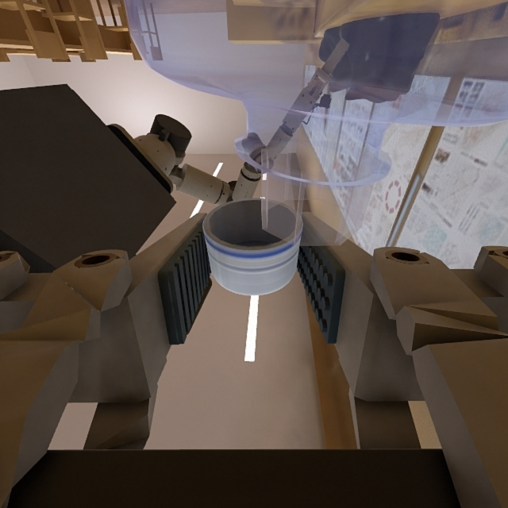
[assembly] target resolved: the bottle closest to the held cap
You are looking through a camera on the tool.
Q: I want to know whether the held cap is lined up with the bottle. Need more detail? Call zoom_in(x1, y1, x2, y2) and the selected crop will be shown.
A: zoom_in(110, 80, 420, 390)
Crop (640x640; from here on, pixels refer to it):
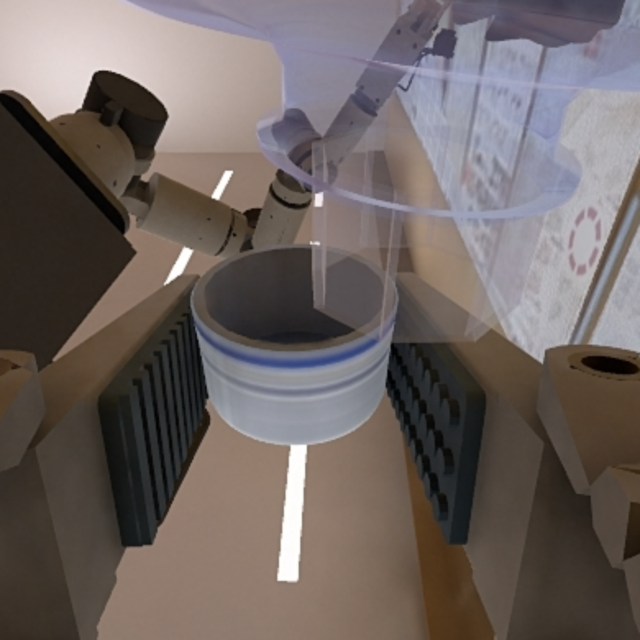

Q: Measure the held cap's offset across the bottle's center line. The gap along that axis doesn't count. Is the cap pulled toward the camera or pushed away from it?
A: pushed

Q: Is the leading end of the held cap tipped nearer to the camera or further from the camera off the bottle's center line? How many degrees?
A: Nearer, 1°

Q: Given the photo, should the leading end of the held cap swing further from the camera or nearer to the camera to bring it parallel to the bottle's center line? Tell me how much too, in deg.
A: Further, 1°

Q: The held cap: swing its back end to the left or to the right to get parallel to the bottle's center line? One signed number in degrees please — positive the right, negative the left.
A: 0

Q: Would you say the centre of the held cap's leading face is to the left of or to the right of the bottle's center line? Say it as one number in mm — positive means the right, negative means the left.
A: -17.2

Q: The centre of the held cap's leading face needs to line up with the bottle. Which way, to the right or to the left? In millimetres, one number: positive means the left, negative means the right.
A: -17.2

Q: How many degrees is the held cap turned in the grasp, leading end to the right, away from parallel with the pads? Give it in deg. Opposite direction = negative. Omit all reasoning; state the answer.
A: 0
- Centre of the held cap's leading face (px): x=294, y=289
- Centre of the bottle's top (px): x=409, y=285
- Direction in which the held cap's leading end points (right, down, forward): [-0.02, -0.78, -0.63]
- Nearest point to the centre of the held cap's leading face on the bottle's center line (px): x=404, y=327
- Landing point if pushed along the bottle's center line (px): x=293, y=250
